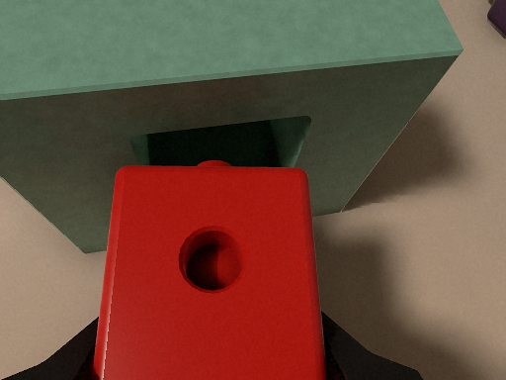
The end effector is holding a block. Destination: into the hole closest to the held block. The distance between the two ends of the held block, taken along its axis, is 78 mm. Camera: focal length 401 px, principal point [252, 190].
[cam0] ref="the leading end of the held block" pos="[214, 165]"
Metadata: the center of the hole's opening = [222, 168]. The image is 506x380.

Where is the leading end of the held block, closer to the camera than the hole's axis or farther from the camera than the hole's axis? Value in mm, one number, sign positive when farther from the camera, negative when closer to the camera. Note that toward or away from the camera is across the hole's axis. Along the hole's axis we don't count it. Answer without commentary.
-4.4

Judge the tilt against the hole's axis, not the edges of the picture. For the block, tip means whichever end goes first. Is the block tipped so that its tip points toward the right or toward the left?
Its tip points toward the right.

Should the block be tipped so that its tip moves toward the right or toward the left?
Its tip should move toward the left.

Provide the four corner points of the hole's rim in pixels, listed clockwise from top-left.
[127, 136], [313, 114], [285, 190], [154, 209]

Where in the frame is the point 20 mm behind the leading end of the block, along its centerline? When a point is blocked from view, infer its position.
[214, 251]

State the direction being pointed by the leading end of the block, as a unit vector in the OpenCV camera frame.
[-0.03, -0.92, 0.40]

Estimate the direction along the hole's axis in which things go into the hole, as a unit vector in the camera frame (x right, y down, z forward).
[-0.19, -0.90, 0.40]

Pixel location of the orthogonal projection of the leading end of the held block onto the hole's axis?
[223, 172]

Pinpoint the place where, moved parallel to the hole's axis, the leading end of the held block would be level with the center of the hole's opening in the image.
[214, 161]

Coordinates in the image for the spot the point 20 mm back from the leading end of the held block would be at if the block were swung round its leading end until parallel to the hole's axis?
[229, 249]
